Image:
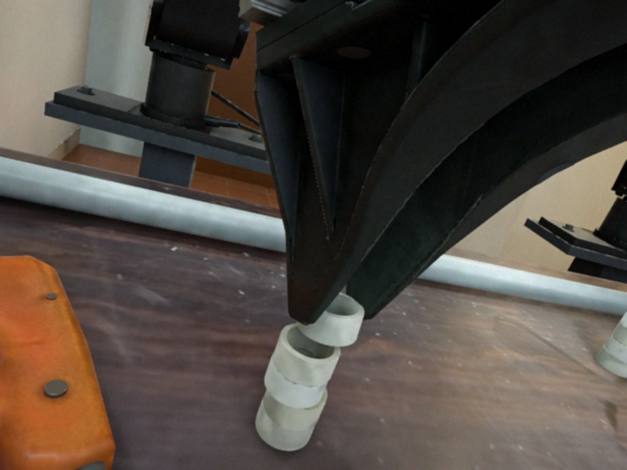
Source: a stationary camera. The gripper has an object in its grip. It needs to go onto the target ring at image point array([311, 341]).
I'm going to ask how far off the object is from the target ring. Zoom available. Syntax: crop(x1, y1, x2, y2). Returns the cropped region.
crop(270, 260, 410, 400)
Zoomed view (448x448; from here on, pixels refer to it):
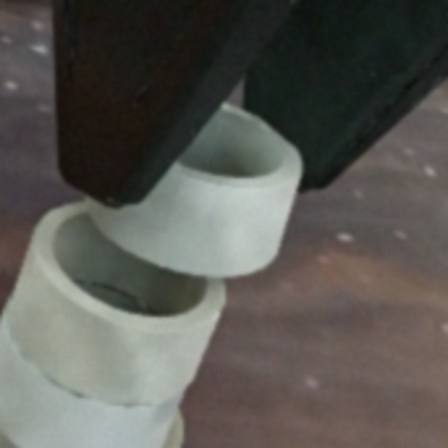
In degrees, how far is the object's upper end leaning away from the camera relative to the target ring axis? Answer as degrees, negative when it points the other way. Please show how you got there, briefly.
If it were straight, the object would be seen about 59° from end-on
It's seen about 63° from end-on
Its upper end leans 63 - 59 = 4° away from the camera, so its leading end points towards the camera
Final answer: 4
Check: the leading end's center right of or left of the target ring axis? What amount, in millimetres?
Right, 3.5 mm
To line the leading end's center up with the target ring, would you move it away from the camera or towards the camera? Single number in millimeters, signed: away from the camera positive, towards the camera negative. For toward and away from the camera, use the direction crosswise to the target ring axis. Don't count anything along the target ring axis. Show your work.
Leading end at x=181, y=222, target ring at x=130, y=261
Gap along the axis ≈ 3.4 mm
Pushed straight on, it lands at x=171, y=247
Its miss has a component of 27.3 px away from the camera
Scale that way ≈ 5.24 px/mm
Offset = 27.3 / 5.24 = 5.2 mm
Final answer: -5.2
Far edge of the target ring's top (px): x=150, y=211
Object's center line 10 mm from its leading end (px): x=204, y=139
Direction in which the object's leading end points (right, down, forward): [-0.24, 0.93, 0.28]
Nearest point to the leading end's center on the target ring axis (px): x=140, y=234
